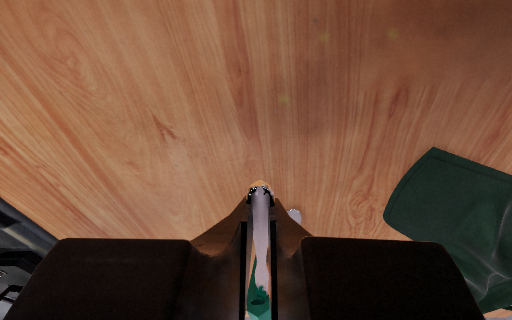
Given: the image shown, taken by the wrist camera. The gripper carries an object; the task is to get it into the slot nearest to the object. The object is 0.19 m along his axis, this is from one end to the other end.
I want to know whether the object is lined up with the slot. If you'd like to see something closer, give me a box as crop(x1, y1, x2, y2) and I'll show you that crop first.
crop(210, 220, 310, 320)
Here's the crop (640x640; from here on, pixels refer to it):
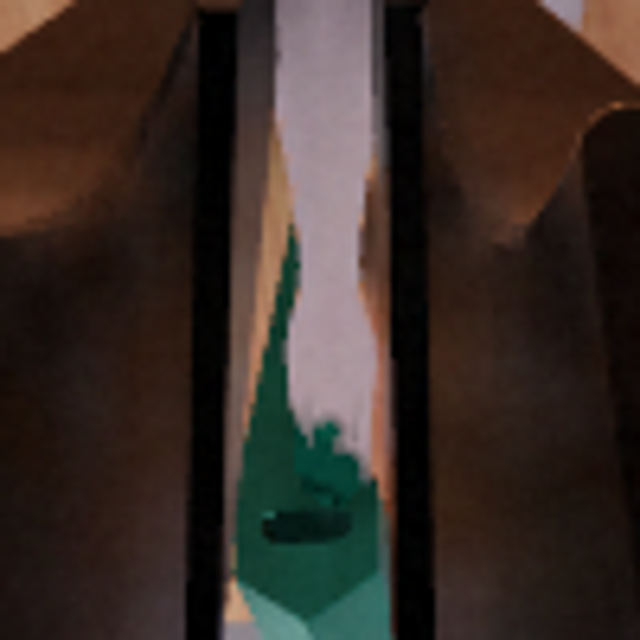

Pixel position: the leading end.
(333, 504)

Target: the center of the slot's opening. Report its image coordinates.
(305, 526)

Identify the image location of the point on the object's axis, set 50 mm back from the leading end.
(333, 400)

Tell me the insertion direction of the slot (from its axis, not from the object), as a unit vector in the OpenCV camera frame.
[0.11, 0.72, 0.68]

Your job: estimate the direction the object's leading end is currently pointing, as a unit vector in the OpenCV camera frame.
[0.02, 0.70, 0.71]

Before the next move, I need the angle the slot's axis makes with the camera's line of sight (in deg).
17°

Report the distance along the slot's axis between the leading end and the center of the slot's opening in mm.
Hard to tell from this far: roughly 0 to 10 mm. A closer look would settle it.

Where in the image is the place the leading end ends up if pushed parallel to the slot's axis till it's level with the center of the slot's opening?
(335, 511)

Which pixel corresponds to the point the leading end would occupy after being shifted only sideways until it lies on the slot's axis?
(303, 519)

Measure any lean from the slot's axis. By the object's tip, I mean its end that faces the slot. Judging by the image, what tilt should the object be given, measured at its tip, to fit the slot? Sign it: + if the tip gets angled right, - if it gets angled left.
4°

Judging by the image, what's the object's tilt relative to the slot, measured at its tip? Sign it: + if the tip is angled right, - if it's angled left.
-4°

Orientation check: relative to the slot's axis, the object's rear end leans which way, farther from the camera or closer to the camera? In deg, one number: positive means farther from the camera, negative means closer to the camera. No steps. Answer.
-4

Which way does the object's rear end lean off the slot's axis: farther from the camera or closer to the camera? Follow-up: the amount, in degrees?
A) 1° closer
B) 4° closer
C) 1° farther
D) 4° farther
B
